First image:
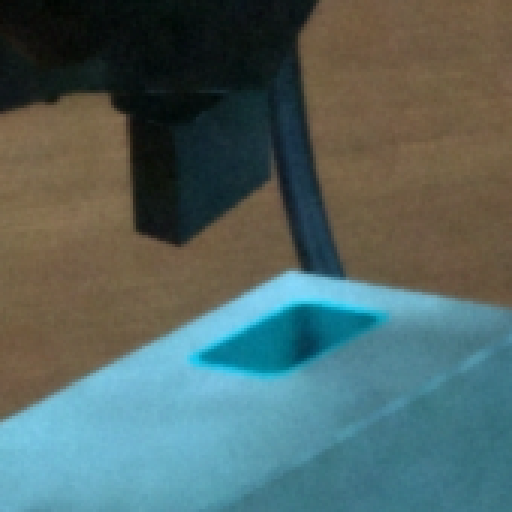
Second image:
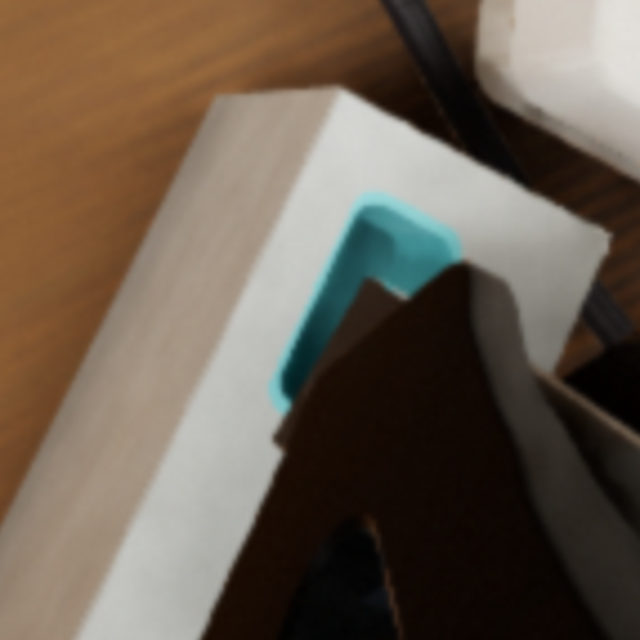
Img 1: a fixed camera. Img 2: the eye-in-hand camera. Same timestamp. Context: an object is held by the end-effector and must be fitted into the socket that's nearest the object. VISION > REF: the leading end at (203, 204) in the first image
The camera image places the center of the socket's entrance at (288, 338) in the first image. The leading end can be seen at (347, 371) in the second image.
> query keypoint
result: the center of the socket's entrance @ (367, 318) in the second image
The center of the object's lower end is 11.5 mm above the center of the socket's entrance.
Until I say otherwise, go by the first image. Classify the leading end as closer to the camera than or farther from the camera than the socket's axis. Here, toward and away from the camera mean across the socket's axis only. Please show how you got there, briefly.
The first image: leading end at (203, 204), socket at (288, 338)
The second image: leading end at (347, 371), socket at (367, 318)
Let g be the gap along the axis, d the offset away from the first image's camera, and s the offset to the right in the first image
s ≈ -6.0 mm
In the first image it looks 10.4 mm out along the axis: 0.94 g + 0.33 d = 10.4
In the second image it looks 3.5 mm across the axis (down is positive): -0.93 d - 0.38 s = 3.5
Solving: g = 11.5 mm, d = -1.3 mm
Answer: Closer

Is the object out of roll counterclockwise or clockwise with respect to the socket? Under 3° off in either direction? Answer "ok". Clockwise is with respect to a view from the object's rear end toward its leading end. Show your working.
Across its leading end, its midline runs from (179, 196) to (227, 212)
Matched to the socket, that would run from (179, 197) to (227, 212)
So it's rolled about 2° clockwise
Answer: ok

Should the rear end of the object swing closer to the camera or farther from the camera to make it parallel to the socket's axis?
Farther
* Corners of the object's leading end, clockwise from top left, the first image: (132, 231), (226, 162), (273, 177), (180, 247)
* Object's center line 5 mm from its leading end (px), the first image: (200, 147)
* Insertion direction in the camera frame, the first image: [0.07, 0.92, 0.39]
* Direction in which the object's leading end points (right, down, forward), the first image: [0.07, 0.81, 0.58]
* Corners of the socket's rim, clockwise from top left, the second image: (364, 195), (459, 245), (371, 442), (271, 393)
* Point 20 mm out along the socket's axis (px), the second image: (482, 343)
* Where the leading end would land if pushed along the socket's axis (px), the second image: (289, 354)
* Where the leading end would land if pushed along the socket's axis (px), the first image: (211, 348)

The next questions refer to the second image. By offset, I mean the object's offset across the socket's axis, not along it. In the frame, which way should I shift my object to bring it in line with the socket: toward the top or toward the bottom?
top

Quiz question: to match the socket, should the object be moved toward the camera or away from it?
Away from it

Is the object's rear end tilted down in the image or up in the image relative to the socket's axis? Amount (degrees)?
11° down

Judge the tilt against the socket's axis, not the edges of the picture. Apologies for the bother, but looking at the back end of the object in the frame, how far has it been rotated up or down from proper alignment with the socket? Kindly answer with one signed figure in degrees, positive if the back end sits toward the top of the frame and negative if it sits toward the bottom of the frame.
-11°
